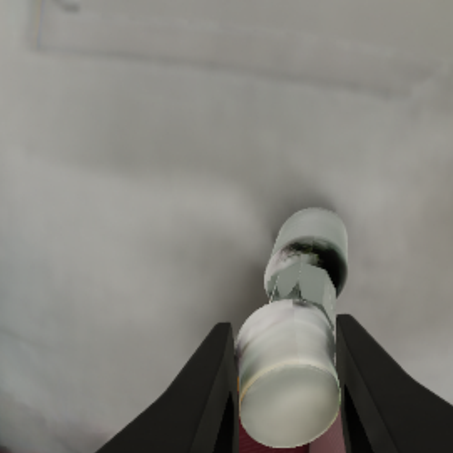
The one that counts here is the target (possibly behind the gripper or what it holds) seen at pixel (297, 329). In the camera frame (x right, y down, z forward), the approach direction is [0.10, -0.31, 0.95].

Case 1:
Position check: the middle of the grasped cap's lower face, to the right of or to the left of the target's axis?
Left
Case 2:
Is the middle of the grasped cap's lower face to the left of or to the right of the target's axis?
Left
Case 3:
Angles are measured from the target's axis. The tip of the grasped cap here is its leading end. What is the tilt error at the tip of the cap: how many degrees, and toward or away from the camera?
6° away from the camera
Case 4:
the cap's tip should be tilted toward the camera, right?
yes
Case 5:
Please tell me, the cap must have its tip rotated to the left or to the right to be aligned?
To the right.
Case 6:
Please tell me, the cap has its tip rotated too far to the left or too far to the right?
Too far to the left.
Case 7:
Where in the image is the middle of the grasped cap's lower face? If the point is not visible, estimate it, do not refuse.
(283, 342)
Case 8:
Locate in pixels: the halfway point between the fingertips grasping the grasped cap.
(284, 340)
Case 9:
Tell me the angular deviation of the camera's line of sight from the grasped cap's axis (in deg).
23°
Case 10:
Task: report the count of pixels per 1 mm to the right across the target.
4.2
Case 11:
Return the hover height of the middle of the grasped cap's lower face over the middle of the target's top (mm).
10.0 mm
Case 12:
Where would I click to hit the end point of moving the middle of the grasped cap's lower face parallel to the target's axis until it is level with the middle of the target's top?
(287, 322)
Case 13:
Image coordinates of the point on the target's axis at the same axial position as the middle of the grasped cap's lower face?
(294, 349)
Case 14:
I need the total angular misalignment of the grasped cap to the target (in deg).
9°
